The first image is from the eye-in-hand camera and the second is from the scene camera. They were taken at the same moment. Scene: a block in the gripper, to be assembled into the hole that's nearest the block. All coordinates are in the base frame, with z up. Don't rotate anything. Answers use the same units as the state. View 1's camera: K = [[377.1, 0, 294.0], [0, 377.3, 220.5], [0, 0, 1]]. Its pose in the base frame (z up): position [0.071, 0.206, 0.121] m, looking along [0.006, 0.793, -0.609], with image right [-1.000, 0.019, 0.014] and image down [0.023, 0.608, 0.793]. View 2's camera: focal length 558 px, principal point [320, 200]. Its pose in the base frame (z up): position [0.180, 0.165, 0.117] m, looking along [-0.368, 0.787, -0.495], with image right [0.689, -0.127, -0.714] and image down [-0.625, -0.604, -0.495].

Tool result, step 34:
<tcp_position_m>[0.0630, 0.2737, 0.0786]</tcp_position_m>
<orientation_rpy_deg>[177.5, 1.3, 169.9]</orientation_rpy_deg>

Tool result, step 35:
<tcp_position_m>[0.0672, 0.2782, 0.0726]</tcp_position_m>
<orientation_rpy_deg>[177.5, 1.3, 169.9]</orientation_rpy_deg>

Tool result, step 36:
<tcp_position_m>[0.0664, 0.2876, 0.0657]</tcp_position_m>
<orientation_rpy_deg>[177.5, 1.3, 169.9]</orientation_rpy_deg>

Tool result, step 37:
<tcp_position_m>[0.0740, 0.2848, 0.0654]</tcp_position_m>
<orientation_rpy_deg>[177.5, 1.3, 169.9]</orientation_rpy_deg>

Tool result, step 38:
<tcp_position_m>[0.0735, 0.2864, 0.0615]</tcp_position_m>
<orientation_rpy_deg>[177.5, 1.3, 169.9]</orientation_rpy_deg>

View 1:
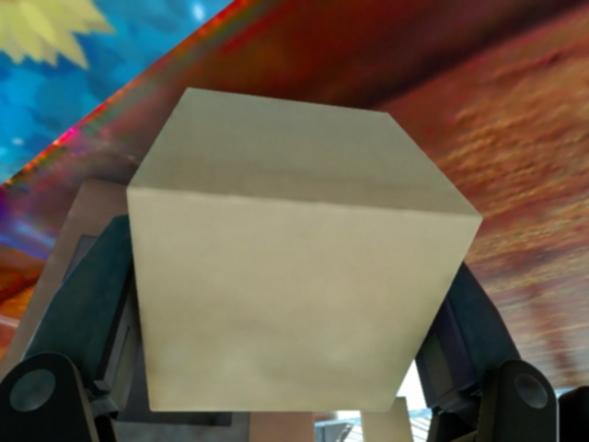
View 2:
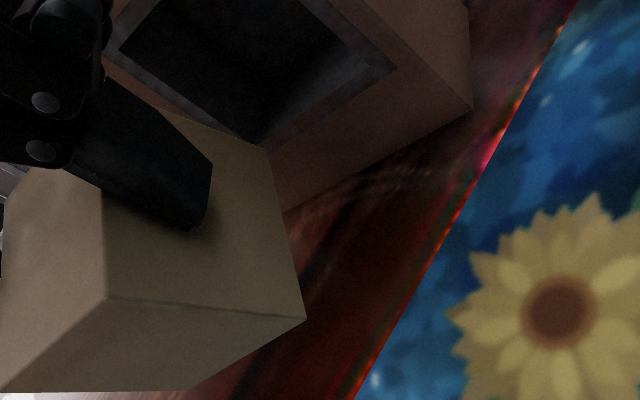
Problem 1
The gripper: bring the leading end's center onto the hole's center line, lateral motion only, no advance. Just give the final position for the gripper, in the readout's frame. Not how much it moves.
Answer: [0.1041, 0.2747, 0.0552]
